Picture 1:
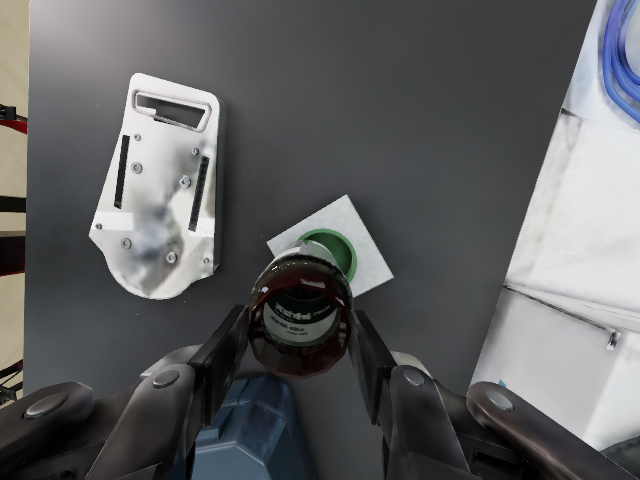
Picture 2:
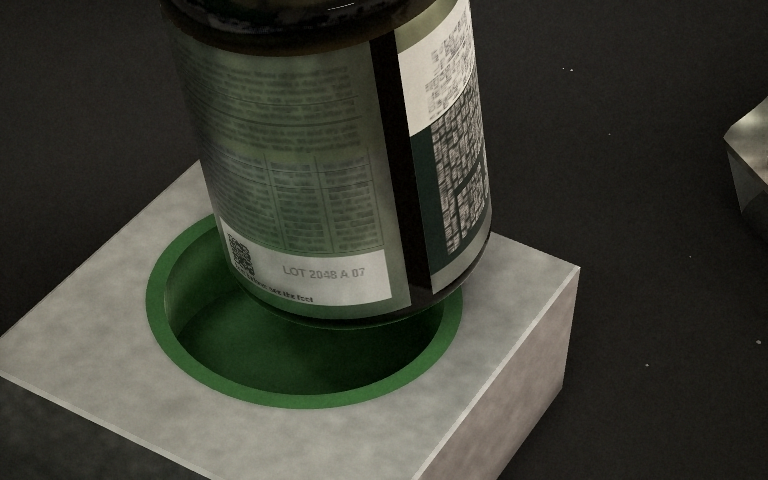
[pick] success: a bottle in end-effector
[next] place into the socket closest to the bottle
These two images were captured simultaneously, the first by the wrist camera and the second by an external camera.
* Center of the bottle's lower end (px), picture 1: [305, 268]
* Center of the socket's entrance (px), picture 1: [322, 262]
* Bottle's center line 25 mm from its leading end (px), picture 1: [305, 275]
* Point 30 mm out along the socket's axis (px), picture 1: [319, 269]
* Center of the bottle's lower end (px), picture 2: [359, 239]
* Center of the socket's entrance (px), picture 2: [304, 294]
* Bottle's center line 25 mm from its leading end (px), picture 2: [345, 161]
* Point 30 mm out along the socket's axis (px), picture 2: [306, 194]
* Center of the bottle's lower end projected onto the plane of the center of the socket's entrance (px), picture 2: [359, 256]
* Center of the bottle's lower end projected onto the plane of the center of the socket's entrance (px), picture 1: [306, 267]
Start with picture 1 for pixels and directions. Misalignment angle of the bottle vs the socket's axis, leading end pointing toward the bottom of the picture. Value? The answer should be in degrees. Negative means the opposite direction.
-1
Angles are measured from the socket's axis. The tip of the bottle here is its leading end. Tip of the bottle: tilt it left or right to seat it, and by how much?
Right by 10°
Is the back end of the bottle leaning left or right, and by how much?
Right, 10°
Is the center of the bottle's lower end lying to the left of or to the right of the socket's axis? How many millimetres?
18 mm left
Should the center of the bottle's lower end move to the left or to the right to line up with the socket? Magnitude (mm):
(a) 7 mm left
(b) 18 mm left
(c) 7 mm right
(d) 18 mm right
d
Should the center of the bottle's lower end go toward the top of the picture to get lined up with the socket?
Yes
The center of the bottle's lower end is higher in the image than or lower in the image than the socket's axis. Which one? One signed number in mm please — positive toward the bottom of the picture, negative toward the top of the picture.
6
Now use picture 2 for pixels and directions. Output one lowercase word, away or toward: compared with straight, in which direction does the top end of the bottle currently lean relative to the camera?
toward
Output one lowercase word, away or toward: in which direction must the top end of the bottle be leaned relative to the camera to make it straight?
away
